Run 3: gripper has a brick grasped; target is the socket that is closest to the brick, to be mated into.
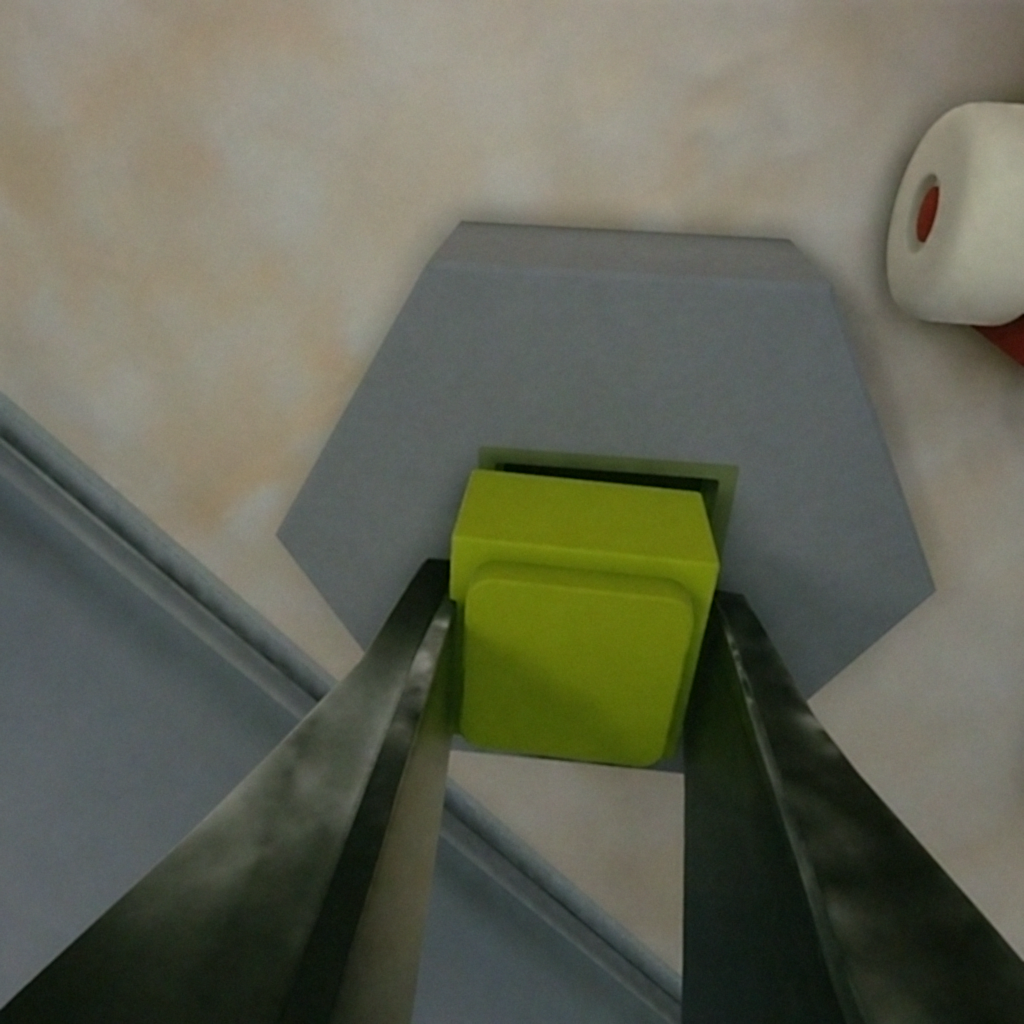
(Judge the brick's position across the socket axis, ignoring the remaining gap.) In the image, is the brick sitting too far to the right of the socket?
No
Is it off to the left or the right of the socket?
left
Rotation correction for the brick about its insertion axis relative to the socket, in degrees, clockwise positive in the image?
-2
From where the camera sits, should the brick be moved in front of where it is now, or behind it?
behind
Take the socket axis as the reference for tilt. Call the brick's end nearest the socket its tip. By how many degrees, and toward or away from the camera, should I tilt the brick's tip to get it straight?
2 degrees, toward the camera.
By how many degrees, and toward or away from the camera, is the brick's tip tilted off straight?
2 degrees, away from the camera.
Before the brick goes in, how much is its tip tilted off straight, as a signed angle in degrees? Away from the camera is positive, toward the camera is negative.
+2°
